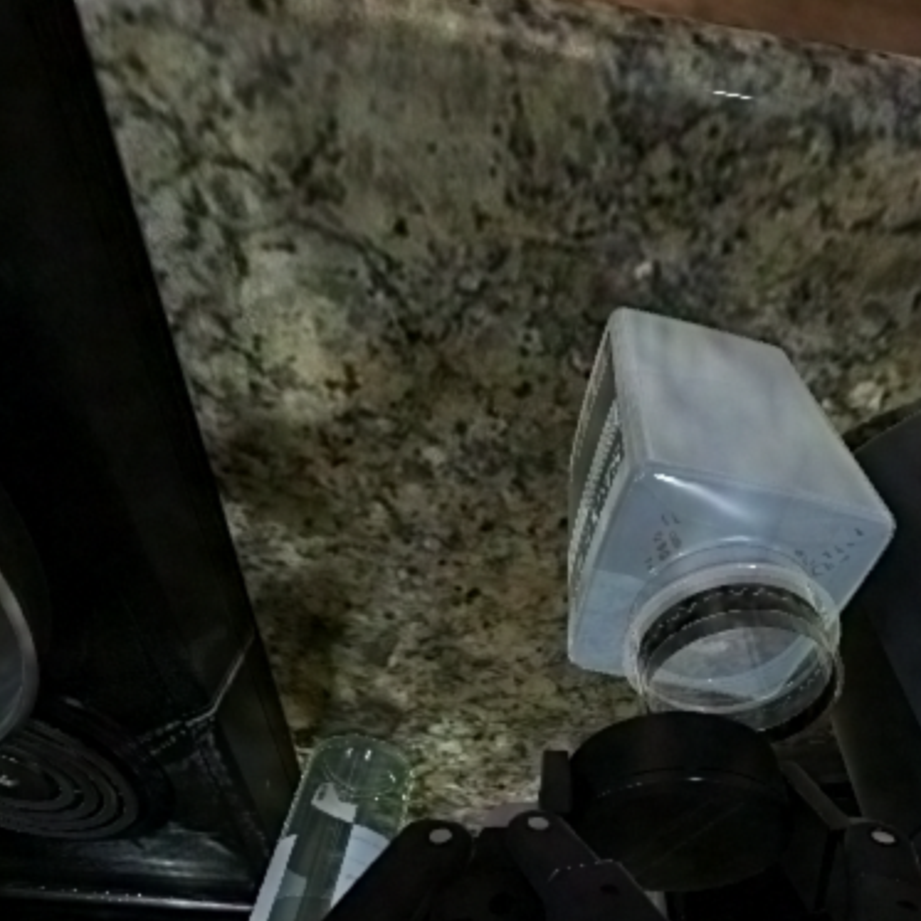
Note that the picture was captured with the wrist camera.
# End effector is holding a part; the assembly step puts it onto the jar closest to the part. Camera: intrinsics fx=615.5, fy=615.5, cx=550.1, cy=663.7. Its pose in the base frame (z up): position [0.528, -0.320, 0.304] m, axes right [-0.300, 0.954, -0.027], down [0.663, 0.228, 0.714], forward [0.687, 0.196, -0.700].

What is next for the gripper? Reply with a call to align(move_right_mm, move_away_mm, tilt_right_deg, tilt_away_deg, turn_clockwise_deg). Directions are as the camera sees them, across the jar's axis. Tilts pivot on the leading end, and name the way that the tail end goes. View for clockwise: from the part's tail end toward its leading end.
align(20.7, -17.6, 0, 0, 0)

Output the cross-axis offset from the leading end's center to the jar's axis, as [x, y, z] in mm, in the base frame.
[-26.1, 7.5, 0.0]

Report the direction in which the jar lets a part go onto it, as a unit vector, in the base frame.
[0.00, 0.00, -1.00]

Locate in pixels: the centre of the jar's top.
[739, 696]

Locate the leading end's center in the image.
[669, 776]

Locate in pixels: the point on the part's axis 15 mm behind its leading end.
[675, 828]

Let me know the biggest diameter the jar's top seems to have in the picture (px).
207 px

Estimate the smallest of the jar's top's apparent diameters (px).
129 px

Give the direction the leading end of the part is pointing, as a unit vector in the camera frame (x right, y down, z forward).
[0.03, -0.71, 0.70]

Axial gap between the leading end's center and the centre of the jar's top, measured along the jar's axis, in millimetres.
8.7 mm

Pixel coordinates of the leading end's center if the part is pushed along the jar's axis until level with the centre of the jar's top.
[665, 750]

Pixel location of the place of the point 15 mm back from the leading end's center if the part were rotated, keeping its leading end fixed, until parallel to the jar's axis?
[675, 828]
